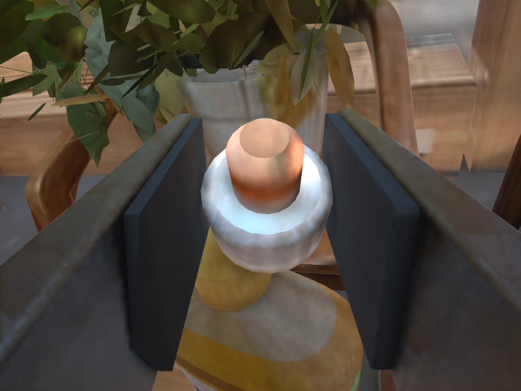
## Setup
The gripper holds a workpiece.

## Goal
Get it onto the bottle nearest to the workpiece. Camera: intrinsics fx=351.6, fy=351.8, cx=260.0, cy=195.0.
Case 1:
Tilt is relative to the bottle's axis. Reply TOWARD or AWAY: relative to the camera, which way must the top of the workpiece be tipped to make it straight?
AWAY

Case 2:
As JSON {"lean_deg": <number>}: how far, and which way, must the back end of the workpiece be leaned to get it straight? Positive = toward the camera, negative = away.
{"lean_deg": -24}

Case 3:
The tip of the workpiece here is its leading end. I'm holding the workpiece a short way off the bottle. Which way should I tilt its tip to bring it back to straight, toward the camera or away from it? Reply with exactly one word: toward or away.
toward

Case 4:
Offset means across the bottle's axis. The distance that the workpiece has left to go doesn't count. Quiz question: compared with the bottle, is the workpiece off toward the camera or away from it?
Toward it

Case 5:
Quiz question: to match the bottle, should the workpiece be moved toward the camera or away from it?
Away from it

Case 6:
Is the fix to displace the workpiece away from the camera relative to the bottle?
Yes

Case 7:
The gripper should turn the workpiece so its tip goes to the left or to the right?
So the tip goes to the right.

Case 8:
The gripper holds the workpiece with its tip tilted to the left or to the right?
The tip is tilted to the left.

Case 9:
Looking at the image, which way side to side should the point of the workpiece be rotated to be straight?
Right

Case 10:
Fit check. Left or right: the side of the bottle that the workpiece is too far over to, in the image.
Right

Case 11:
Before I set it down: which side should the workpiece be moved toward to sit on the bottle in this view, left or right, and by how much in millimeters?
Left, 14.8 millimeters
